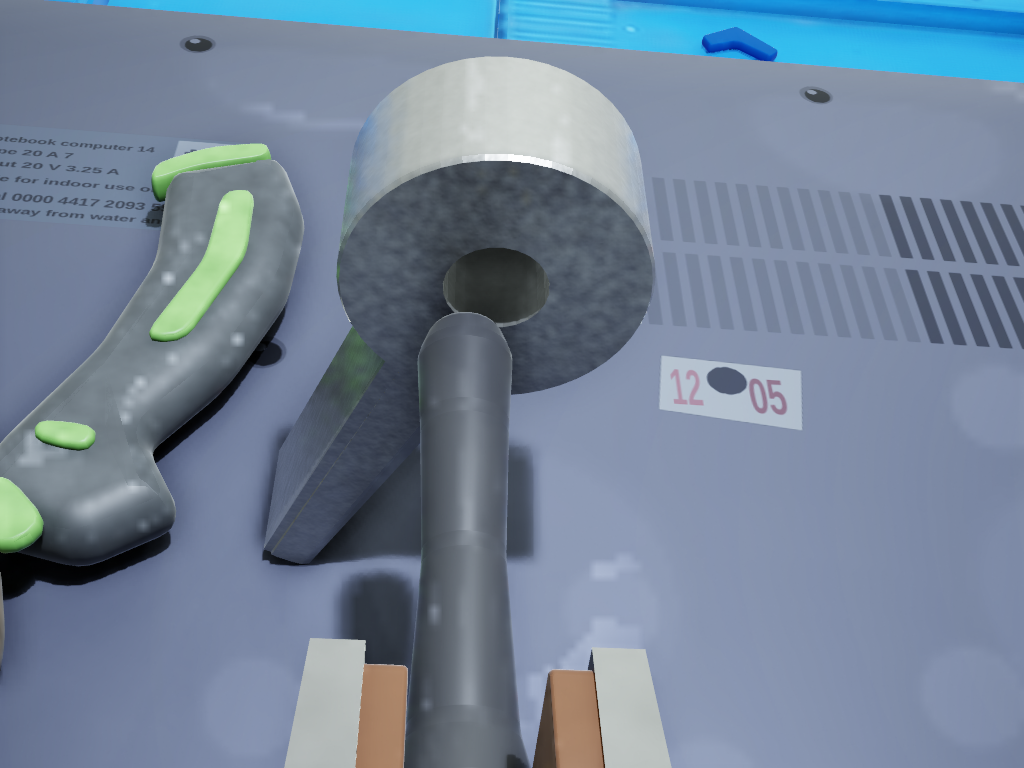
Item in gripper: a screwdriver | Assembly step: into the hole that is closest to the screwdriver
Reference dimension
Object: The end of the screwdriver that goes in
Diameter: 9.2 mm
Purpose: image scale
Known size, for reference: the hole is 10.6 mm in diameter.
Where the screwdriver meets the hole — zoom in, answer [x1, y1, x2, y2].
[220, 200, 670, 650]
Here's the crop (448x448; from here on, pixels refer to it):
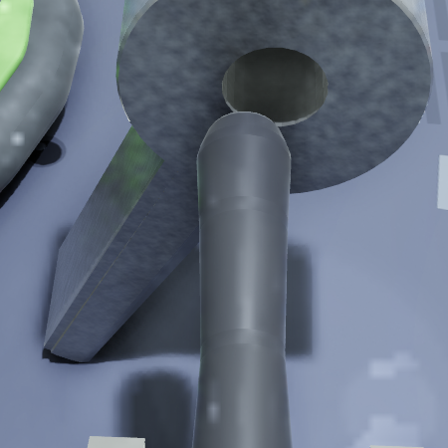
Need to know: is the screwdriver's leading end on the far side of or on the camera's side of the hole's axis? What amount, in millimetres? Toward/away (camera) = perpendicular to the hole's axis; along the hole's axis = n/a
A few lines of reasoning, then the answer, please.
Leading end at (244, 126), hole at (275, 88)
Gap along the axis ≈ 2.5 mm
Pushed straight in, it lands at (244, 109)
Its miss has a component of 21.2 px away from the camera
Scale that way ≈ 7.3 px/mm
Offset = 21.2 / 7.3 = 2.9 mm
Final answer: 2.9 mm to the far side
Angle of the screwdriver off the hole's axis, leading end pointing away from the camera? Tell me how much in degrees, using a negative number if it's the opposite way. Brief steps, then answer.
If it were straight, the screwdriver would be seen about 44° from end-on
It's seen about 49° from end-on
Its rear end leans 49 - 44 = 5° away from the camera, so its leading end points towards the camera
Final answer: -5
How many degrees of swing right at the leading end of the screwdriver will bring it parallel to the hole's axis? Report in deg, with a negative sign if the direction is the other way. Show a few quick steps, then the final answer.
Leading end at (244, 126)
30 mm back along its center line: (242, 392)
If it were straight, that would be at (238, 373)
The difference has a component of 3.7 px right
At about 11.8 px/mm, that's 3.7 / 11.8 = 0.3 mm
Its rear end leans asin(0.3 / 30) = 1° that way, so its leading end points left
Final answer: +1
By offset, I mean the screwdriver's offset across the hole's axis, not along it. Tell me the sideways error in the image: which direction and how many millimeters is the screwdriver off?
Left, 3.0 mm
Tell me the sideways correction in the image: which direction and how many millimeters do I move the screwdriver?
Right, 3.0 mm
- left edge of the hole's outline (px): (221, 87)
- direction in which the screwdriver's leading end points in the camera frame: [-0.02, -0.79, 0.61]
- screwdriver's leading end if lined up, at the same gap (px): (275, 105)
